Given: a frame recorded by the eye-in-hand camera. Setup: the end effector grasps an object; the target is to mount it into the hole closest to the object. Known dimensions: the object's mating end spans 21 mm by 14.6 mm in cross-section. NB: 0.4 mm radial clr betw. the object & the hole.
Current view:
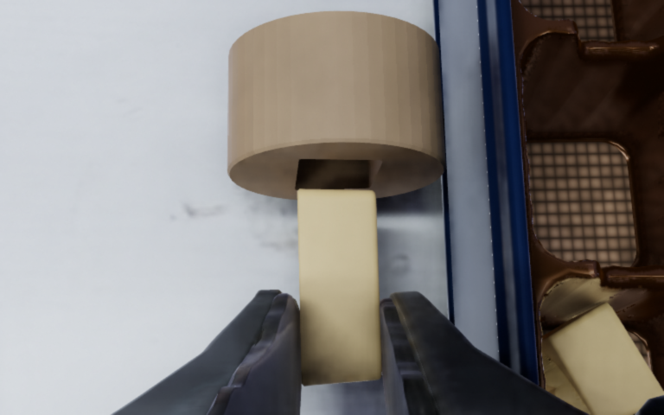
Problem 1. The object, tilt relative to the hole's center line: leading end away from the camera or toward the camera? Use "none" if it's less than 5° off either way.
Toward

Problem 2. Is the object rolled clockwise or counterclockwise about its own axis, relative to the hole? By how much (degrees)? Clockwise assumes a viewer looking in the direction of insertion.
4° counterclockwise

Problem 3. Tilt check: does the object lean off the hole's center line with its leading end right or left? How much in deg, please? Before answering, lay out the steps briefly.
Leading end at (335, 193)
30 mm back along its center line: (341, 349)
If it were straight, that would be at (339, 349)
The difference has a component of 1.8 px right
At about 5.3 px/mm, that's 1.8 / 5.3 = 0.3 mm
Its tail end leans asin(0.3 / 30) = 1° that way, so its leading end points left
Answer: 1° left

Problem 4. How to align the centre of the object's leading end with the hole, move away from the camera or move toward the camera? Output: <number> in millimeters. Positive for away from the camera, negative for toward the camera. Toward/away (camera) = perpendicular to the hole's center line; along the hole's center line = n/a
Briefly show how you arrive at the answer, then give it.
Leading end at (335, 193), hole at (336, 175)
Gap along the axis ≈ 3.1 mm
Pushed straight in, it lands at (335, 178)
Its miss has a component of 2.9 px away from the camera
Scale that way ≈ 1.39 px/mm
Offset = 2.9 / 1.39 = 2.1 mm
Answer: -2.1
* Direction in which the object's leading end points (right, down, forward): [-0.03, -0.99, 0.11]
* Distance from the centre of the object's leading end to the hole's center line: 2.1 mm
